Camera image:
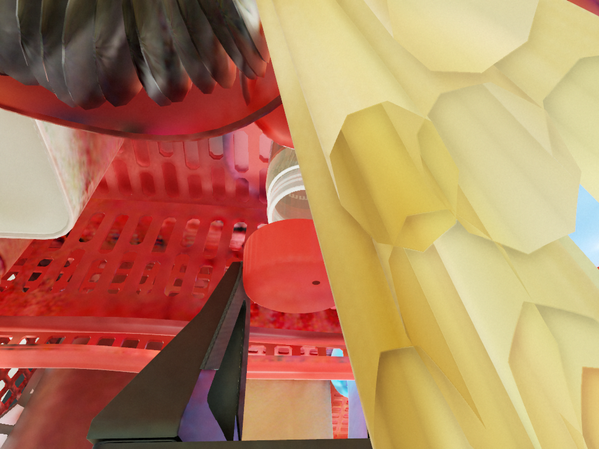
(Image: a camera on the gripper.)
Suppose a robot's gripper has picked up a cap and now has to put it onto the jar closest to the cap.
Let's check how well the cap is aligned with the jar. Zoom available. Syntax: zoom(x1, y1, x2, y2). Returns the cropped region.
zoom(200, 140, 380, 320)
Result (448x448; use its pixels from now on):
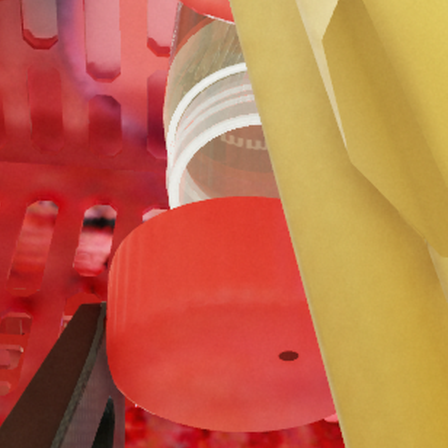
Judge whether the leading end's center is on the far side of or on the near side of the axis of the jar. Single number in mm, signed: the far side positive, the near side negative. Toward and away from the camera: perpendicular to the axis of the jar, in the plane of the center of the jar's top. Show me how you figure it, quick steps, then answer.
Leading end at [244, 280], jar at [266, 199]
Gap along the axis ≈ 21.7 mm
Pushed straight on, it lands at [246, 198]
Its miss has a component of 1.1 px to the near side
Scale that way ≈ 4.55 px/mm
Offset = 1.1 / 4.55 = 0.2 mm
Answer: -0.2
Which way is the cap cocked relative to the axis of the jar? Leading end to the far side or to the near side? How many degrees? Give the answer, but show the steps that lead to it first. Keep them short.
If it were straight, the cap would be seen about 42° from end-on
It's seen about 56° from end-on
Its tail end leans 56 - 42 = 14° to the far side, so its leading end points to the near side
Answer: 14° to the near side
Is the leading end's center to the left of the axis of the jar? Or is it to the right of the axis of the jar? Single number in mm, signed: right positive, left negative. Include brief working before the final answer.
Leading end at [244, 280], jar at [266, 199]
Gap along the axis ≈ 21.7 mm
Pushed straight on, it lands at [246, 198]
Its miss has a component of 19.7 px left
Scale that way ≈ 5.7 px/mm
Offset = 19.7 / 5.7 = 3.5 mm
Answer: -3.5
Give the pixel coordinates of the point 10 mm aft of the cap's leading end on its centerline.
[245, 334]
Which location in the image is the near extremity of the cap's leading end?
[244, 195]
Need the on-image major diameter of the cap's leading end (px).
270
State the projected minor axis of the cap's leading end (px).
153
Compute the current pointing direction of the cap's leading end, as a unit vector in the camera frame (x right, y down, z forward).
[0.00, -0.79, 0.62]
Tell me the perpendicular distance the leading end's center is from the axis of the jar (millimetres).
3.5
